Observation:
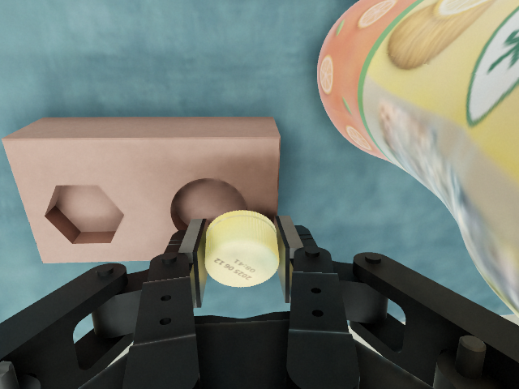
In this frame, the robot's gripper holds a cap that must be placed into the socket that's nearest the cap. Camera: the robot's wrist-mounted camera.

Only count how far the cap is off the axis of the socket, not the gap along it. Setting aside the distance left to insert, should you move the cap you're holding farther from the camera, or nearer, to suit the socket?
Nearer
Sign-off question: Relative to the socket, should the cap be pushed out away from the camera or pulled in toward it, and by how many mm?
In toward the camera, 5.0 mm
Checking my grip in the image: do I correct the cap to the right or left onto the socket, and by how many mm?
Left, 14.8 mm
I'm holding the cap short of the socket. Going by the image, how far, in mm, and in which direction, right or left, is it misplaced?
14.8 mm, right
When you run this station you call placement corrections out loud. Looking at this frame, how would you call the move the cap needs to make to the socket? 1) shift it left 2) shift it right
1
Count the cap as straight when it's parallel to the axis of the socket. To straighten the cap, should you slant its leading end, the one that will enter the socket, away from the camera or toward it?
away
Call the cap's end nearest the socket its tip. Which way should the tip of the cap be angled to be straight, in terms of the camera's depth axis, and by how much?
Away from the camera, 13°
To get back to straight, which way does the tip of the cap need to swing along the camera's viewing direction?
Away from the camera
